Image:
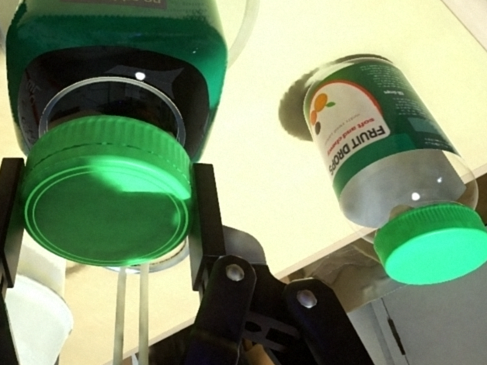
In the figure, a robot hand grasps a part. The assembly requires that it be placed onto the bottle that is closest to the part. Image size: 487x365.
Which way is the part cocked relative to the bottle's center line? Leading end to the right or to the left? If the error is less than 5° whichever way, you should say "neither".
neither
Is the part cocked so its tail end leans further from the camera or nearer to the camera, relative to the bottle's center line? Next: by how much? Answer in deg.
further, 0.1°
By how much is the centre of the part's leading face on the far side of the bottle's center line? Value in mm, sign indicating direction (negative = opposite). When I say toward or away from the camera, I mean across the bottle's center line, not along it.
1
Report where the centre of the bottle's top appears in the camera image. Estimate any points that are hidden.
x=112, y=140
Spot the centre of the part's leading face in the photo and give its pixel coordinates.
x=109, y=178
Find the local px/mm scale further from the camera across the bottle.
1.9
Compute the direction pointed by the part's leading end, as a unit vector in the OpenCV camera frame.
[0.02, -0.69, 0.73]
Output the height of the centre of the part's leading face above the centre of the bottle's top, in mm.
19 mm
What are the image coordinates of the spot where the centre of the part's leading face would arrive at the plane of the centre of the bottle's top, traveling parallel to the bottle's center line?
x=111, y=142
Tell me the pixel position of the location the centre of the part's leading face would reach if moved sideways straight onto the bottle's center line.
x=109, y=176
